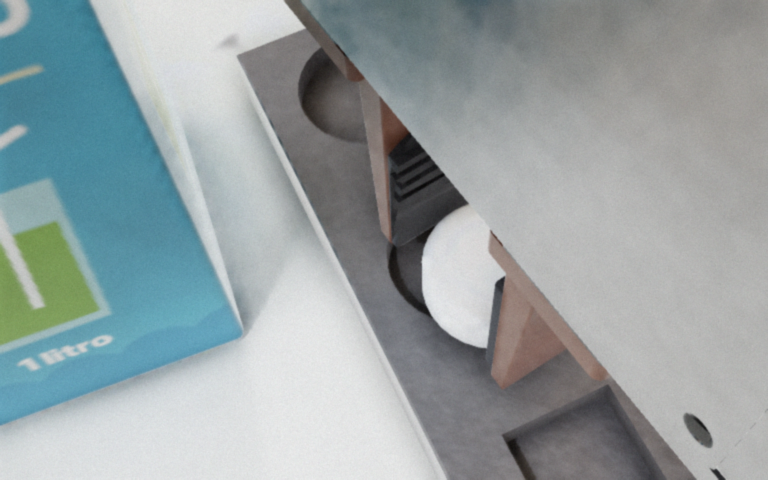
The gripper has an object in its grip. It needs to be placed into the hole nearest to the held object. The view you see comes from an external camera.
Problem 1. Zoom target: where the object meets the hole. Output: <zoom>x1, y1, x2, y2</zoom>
<zoom>300, 40, 740, 480</zoom>
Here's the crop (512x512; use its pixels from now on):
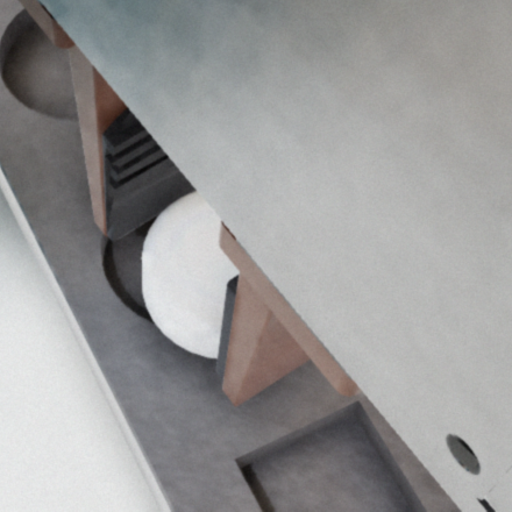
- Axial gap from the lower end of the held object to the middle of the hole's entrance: 5.0 mm
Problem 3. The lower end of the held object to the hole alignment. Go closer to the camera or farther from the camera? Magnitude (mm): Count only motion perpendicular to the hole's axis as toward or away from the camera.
10.5 mm farther
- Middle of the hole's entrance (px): x=191, y=247
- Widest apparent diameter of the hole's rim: 183 px
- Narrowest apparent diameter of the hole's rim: 160 px
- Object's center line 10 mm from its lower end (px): x=226, y=260
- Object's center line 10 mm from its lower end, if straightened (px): x=226, y=260
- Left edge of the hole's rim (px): x=100, y=242
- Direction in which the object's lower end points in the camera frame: [0.06, 0.48, 0.88]
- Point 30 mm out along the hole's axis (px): x=193, y=167
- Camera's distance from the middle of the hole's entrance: 22.9 cm
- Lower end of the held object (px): x=224, y=284
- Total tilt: 0 degrees
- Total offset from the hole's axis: 12.5 mm
